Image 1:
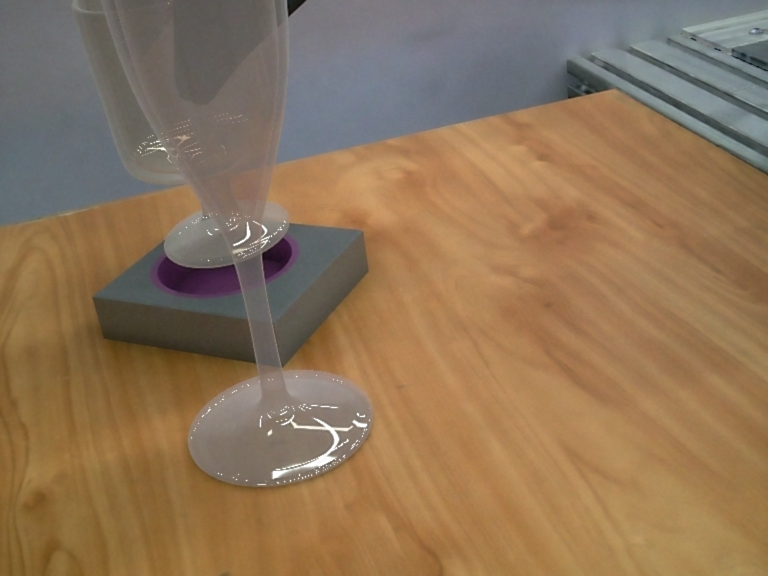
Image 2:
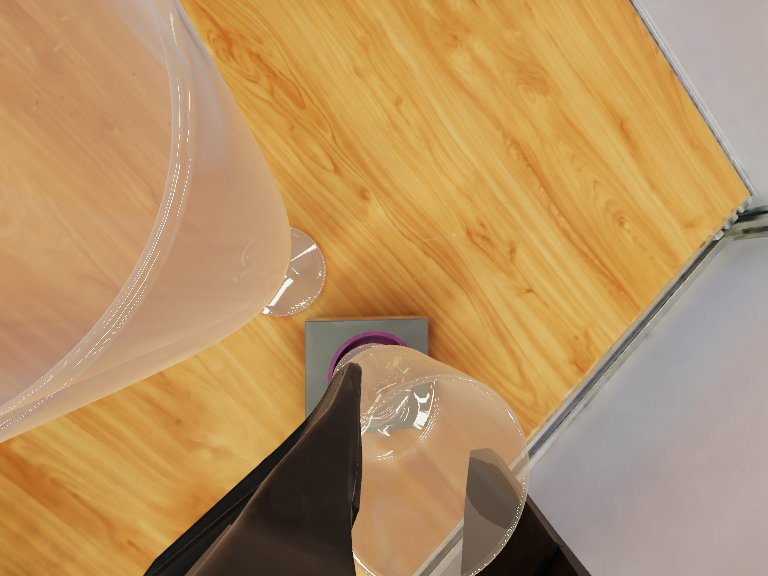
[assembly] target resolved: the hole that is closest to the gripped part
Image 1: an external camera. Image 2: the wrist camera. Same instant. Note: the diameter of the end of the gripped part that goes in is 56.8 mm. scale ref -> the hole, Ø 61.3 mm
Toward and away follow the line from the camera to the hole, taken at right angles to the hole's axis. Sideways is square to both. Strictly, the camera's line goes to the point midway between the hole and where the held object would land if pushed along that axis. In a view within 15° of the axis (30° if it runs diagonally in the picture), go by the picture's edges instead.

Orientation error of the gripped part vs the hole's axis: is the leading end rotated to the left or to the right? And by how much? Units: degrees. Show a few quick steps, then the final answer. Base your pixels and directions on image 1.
Leading end at (228, 237)
10 mm back along its center line: (222, 217)
If it were straight, that would be at (224, 216)
The difference has a component of 1.5 px to the left
At about 2.28 px/mm, that's 1.5 / 2.28 = 0.7 mm
Its tail end leans asin(0.7 / 10) = 4° that way, so its leading end points to the right
Final answer: right, 4°
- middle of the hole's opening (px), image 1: (224, 260)
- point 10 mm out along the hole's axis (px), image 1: (220, 240)
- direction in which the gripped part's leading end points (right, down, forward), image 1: [0.18, 0.84, 0.51]
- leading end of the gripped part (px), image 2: (371, 383)
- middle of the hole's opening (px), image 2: (374, 376)
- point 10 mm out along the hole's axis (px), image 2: (376, 380)
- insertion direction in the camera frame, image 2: [-0.19, 0.00, 0.98]
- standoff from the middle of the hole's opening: 11.6 mm
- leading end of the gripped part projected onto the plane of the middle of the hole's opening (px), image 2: (369, 378)
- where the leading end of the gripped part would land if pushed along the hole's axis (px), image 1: (232, 259)
